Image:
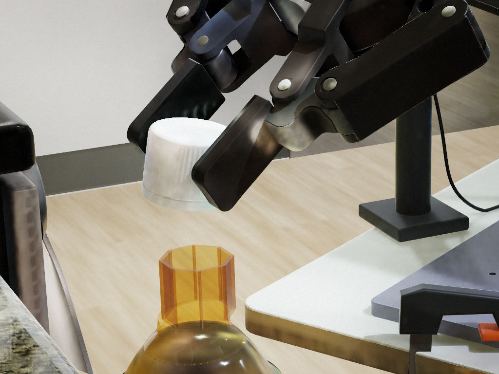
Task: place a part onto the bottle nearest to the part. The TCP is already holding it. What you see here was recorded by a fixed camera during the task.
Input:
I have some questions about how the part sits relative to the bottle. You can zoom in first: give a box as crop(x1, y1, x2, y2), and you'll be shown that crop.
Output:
crop(80, 60, 330, 310)
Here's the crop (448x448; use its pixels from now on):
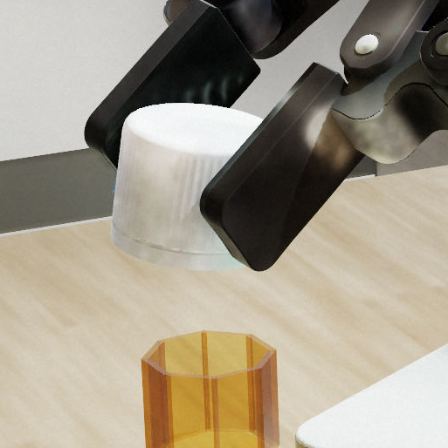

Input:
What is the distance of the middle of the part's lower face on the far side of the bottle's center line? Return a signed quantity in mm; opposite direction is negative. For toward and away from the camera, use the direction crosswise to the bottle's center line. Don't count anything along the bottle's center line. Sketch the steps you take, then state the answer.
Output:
Lower end at (189, 242), bottle at (208, 354)
Gap along the axis ≈ 21.4 mm
Pushed straight on, it lands at (194, 342)
Its miss has a component of 12.4 px further from the camera
Scale that way ≈ 1.8 px/mm
Offset = 12.4 / 1.8 = 6.9 mm
=> 6.9

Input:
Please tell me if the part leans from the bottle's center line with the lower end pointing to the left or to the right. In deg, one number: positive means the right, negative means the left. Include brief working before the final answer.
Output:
Lower end at (189, 242)
20 mm back along its center line: (199, 147)
If it were straight, that would be at (185, 145)
The difference has a component of 13.7 px to the right
At about 5.11 px/mm, that's 13.7 / 5.11 = 2.7 mm
Its top leans asin(2.7 / 20) = 8° that way, so its lower end points to the left
=> -8

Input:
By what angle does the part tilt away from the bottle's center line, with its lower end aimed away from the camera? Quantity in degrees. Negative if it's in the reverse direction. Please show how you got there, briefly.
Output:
If it were straight, the part would be seen about 71° from end-on
It's seen about 69° from end-on
Its top leans 71 - 69 = 2° nearer to the camera, so its lower end points further from the camera
=> 2
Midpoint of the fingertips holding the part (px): (164, 203)
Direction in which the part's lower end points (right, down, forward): [-0.11, 0.93, 0.34]
